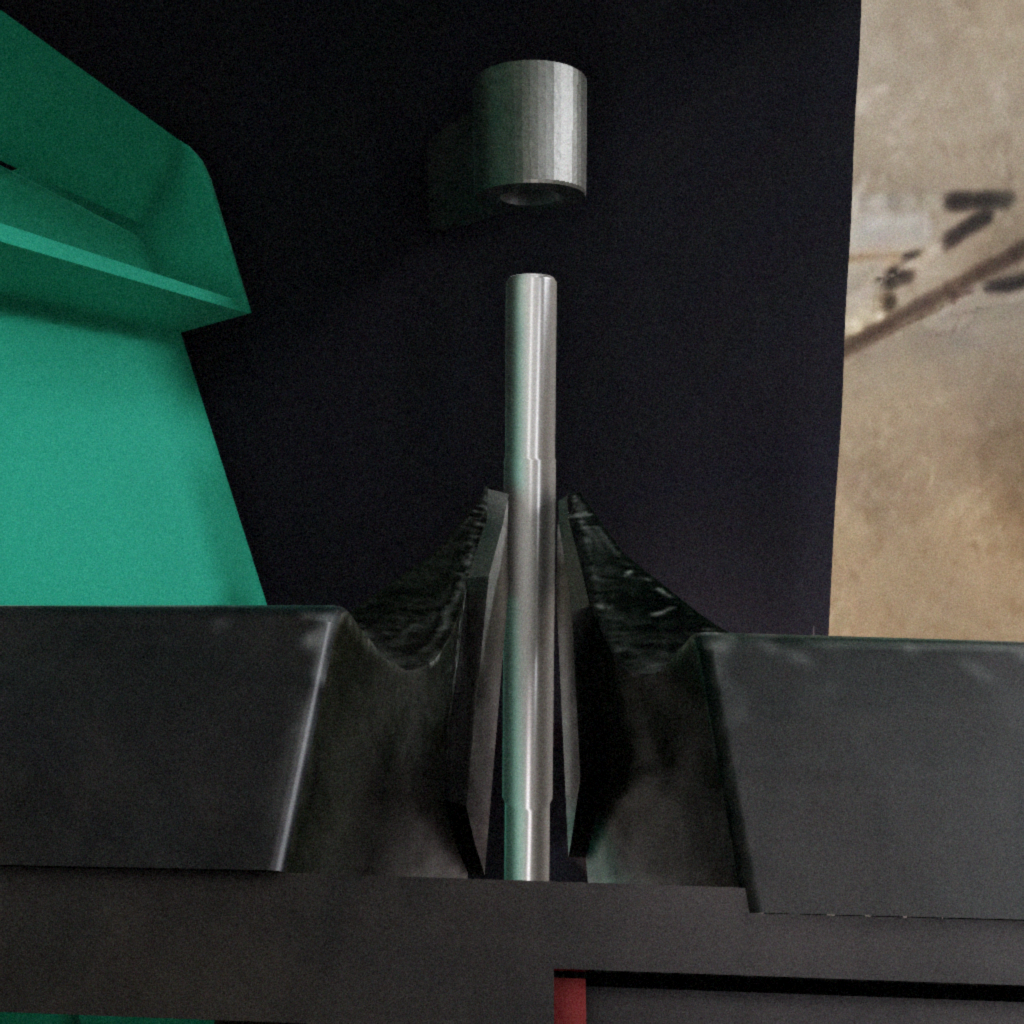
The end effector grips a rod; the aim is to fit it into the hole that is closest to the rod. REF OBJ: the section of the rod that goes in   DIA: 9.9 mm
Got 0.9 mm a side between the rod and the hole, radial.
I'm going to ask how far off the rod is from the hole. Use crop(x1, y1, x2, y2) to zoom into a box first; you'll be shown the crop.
crop(380, 110, 760, 490)
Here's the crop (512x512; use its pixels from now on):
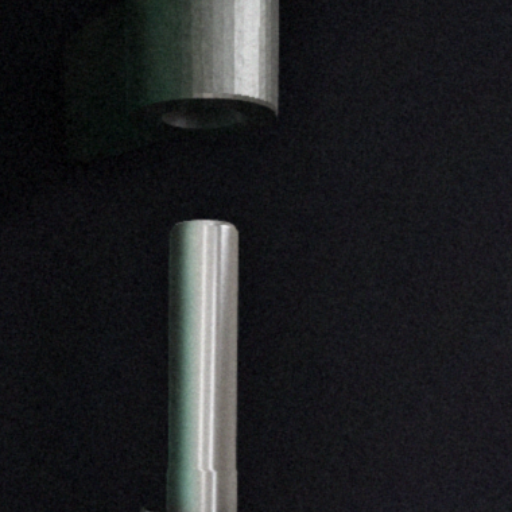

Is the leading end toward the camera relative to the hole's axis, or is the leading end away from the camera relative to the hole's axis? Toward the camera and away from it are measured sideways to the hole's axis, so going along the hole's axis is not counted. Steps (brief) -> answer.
Leading end at [204, 226], hole at [202, 118]
Gap along the axis ≈ 15.6 mm
Pushed straight in, it lands at [203, 111]
Its miss has a component of 6.5 px toward the camera
Scale that way ≈ 1.82 px/mm
Offset = 6.5 / 1.82 = 3.6 mm
=> toward

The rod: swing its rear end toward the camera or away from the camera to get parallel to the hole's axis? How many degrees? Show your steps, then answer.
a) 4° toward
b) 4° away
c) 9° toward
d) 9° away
If it were straight, the rod would be seen about 82° from end-on
It's seen about 78° from end-on
Its rear end leans 82 - 78 = 4° toward the camera, so its leading end points away from the camera
=> b

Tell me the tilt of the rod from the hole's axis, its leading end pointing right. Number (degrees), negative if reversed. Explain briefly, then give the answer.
Leading end at [204, 226]
30 mm back along its center line: [202, 435]
If it were straight, that would be at [204, 435]
The difference has a component of 2.3 px left
At about 6.79 px/mm, that's 2.3 / 6.79 = 0.3 mm
Its rear end leans asin(0.3 / 30) = 1° that way, so its leading end points right
=> 1

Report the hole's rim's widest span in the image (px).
80 px

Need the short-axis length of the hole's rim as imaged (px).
21 px

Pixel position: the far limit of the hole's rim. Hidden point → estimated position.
[202, 128]

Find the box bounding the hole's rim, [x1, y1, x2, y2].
[162, 107, 242, 128]

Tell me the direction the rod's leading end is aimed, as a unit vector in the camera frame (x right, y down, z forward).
[0.01, -1.00, -0.09]

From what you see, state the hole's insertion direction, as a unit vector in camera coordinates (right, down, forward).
[-0.01, -0.99, -0.15]

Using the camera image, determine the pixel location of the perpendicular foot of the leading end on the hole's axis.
[202, 229]
